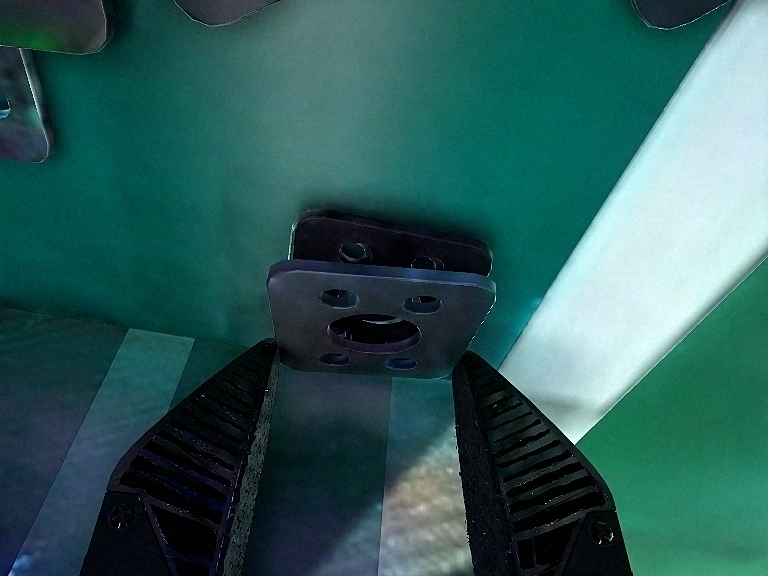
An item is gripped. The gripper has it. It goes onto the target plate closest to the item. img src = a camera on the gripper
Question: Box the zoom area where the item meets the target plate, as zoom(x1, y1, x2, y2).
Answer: zoom(240, 120, 630, 510)
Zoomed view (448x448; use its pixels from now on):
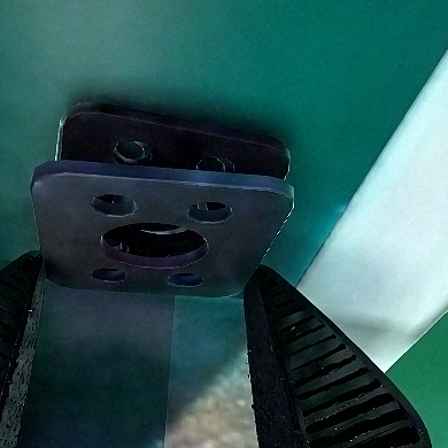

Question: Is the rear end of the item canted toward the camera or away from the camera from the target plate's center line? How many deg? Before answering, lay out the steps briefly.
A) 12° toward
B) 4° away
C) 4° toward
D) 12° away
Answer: If it were straight, the item would be seen about 52° from end-on
It's seen about 64° from end-on
Its rear end leans 64 - 52 = 12° away from the camera, so its leading end points toward the camera
Answer: D

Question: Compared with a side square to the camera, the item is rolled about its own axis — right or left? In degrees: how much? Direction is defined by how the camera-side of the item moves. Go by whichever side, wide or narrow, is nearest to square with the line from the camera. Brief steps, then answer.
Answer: Across its leading end, its midline runs from [39, 227] to [265, 243]
Square to the camera, that would run from [40, 231] to [267, 240]
So it's rolled about 4° right
Answer: right, 4°

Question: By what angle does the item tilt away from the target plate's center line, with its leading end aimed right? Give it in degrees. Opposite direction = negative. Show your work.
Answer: Leading end at [154, 235]
10 mm back along its center line: [152, 277]
If it were straight, that would be at [150, 272]
The difference has a component of 2.8 px right
At about 4.59 px/mm, that's 2.8 / 4.59 = 0.6 mm
Its rear end leans asin(0.6 / 10) = 3° that way, so its leading end points left
Answer: -3

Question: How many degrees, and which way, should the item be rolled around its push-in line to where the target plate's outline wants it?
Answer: 4° clockwise.

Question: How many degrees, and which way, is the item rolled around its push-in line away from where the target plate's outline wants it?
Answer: 4° counterclockwise.

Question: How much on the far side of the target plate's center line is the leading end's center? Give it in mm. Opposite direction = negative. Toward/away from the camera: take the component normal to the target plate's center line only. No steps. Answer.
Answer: -7.1

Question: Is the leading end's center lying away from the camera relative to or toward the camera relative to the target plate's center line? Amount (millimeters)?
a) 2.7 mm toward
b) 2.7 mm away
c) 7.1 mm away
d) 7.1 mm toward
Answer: d

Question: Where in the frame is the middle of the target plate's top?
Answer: [159, 213]
